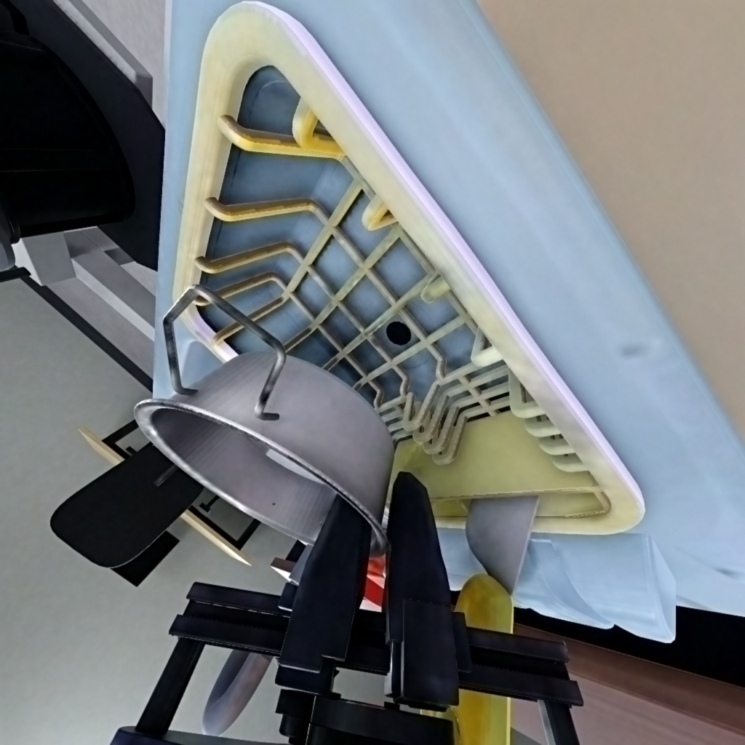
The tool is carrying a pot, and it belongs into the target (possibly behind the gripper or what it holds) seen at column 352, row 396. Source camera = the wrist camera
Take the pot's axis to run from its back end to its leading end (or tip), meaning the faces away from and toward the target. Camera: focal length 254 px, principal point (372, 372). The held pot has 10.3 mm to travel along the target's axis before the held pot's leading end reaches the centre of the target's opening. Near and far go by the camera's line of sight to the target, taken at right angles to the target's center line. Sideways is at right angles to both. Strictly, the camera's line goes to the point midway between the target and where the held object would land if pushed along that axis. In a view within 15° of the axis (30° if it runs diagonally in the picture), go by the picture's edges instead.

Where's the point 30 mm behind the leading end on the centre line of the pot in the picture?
(268, 482)
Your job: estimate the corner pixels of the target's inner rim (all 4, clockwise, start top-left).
(234, 6), (632, 524), (390, 520), (179, 317)
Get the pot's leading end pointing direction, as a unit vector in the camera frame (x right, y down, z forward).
[0.34, -0.64, 0.69]
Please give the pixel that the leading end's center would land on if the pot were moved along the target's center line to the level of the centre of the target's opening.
(321, 407)
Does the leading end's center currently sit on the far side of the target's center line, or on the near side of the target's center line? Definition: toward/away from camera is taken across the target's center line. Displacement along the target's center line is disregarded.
Far side
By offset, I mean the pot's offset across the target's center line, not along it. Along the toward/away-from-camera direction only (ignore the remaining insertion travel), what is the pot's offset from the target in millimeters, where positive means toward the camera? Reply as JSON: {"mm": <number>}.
{"mm": -22.4}
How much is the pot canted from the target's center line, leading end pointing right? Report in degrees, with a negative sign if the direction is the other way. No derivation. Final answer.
-7
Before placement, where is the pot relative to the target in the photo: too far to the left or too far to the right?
It's too far to the left.
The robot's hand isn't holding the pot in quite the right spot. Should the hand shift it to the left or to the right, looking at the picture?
It should shift it to the right.
